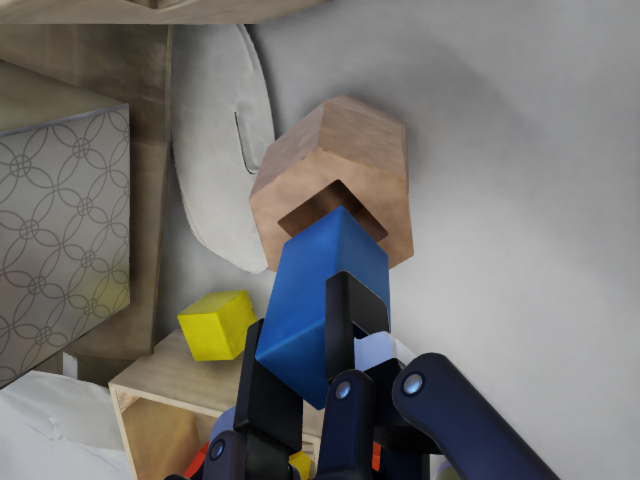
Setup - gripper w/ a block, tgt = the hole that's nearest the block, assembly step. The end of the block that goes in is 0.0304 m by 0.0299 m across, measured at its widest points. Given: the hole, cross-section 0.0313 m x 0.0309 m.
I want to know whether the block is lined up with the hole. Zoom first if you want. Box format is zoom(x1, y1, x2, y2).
zoom(230, 160, 420, 350)
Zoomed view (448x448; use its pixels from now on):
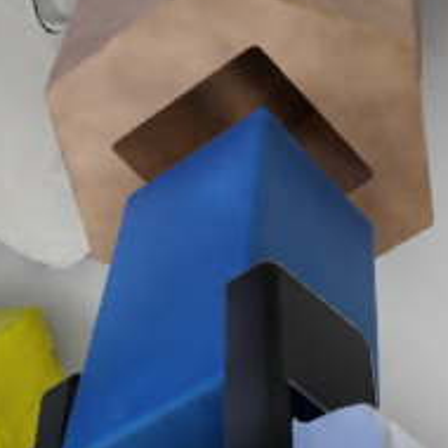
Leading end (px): (250, 211)
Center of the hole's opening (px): (243, 161)
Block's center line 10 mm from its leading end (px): (247, 248)
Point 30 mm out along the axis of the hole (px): (232, 276)
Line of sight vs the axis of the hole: 33°
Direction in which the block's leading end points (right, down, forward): [0.08, -0.57, 0.82]
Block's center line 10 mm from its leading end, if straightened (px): (248, 247)
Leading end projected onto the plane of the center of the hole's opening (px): (251, 207)
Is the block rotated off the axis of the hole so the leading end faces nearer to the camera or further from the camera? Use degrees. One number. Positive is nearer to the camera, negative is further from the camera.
1
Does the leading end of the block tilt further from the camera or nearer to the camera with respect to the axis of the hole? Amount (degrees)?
1° nearer
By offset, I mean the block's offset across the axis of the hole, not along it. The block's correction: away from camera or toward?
Toward the camera.
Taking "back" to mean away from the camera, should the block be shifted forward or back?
forward
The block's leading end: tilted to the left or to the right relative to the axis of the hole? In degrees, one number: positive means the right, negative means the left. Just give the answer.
1
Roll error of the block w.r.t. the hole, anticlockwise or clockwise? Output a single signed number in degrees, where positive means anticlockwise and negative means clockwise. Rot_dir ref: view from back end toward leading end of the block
0
